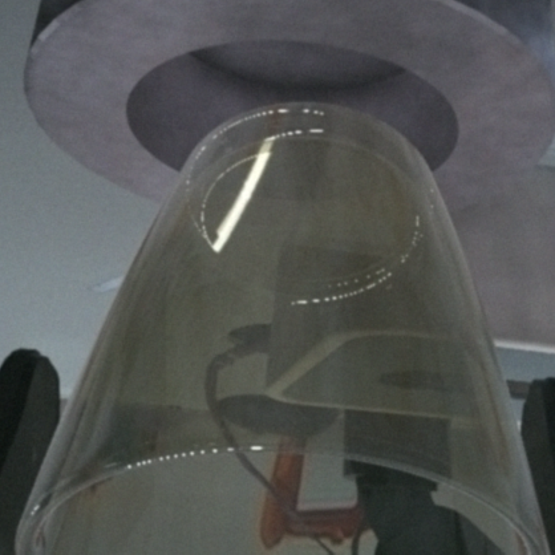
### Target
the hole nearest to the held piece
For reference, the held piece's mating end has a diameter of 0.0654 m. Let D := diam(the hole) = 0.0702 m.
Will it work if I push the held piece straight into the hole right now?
Not yet. Swing the held piece's tail end 24° away from the camera, pivoting on its leading end. Shift the held piece 4 mm left and 4 mm toward the camera. Then guide it straight in.
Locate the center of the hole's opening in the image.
[293, 134]
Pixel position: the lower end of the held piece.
[308, 203]
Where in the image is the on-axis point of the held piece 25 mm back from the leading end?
[301, 293]
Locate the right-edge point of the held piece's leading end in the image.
[435, 212]
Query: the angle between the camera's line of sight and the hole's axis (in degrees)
62
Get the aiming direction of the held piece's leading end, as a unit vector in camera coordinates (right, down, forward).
[0.02, -0.65, 0.76]
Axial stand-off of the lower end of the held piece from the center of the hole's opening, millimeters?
14 mm
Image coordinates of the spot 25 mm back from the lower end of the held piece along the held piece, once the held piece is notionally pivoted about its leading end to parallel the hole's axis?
[301, 318]
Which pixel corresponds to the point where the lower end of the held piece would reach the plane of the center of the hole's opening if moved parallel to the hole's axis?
[311, 145]
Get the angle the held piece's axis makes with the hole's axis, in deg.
24
